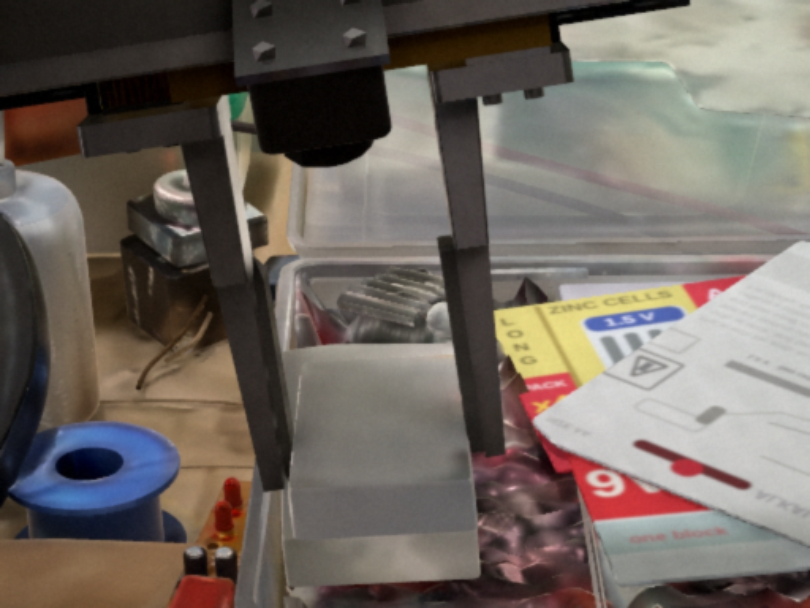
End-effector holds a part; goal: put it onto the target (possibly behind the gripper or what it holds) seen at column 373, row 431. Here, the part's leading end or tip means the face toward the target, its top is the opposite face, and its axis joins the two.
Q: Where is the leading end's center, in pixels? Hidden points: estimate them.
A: [385, 463]
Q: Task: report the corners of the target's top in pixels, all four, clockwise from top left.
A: [278, 345], [456, 337], [481, 530], [276, 540]
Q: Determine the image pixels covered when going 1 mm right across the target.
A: 4.6
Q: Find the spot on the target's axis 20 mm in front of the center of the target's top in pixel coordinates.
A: [369, 350]
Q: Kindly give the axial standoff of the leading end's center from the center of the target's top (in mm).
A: 10 mm
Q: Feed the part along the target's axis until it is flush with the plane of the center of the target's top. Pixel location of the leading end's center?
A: [386, 503]
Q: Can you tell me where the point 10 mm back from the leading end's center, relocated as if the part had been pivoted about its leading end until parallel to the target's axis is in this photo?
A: [383, 421]
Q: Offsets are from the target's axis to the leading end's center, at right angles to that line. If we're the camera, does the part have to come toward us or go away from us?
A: away from us
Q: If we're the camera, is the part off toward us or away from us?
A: toward us
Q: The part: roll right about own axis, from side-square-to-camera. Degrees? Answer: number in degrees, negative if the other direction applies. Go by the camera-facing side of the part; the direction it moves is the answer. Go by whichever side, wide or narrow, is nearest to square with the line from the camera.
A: -1
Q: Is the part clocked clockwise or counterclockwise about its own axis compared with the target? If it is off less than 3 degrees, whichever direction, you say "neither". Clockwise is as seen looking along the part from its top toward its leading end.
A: neither
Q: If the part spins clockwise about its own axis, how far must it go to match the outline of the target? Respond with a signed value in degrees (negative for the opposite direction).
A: -1
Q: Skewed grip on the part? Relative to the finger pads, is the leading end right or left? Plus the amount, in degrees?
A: left, 6 degrees
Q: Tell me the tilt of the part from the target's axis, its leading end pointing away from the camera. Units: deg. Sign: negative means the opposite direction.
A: -12
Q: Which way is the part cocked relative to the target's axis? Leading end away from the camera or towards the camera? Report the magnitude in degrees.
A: towards, 12 degrees
